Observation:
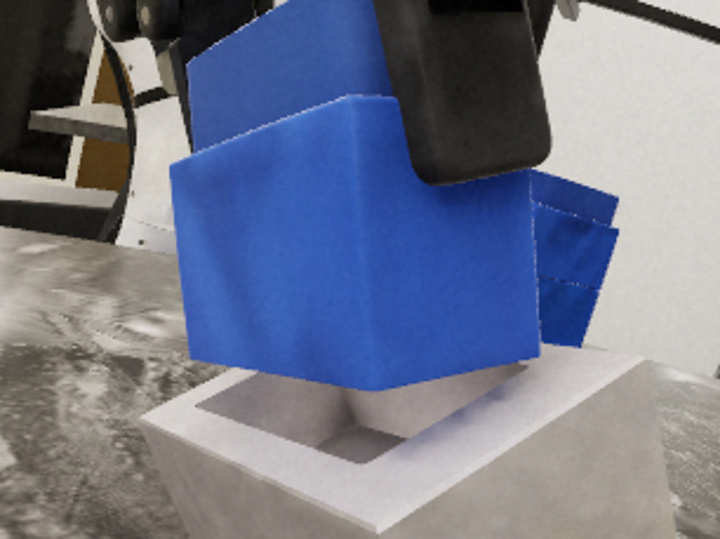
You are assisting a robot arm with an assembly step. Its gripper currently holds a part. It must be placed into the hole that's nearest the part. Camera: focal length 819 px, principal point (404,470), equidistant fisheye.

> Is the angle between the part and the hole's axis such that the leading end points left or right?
left
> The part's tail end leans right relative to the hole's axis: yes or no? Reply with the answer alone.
yes
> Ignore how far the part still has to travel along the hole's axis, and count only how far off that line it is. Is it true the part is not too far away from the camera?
Yes
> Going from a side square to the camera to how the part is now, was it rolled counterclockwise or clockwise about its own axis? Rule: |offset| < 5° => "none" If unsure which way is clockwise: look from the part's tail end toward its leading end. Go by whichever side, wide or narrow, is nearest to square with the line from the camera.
counterclockwise
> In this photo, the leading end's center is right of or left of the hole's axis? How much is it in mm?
2.5 mm right
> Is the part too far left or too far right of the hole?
right
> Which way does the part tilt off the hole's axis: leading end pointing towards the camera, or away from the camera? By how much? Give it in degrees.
7° towards
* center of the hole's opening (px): (338,387)
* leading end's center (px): (343,356)
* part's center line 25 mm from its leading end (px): (329,208)
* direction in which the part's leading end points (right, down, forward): [0.08, 0.96, 0.28]
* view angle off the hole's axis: 72°
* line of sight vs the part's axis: 82°
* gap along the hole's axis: 6.7 mm
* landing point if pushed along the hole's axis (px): (355,391)
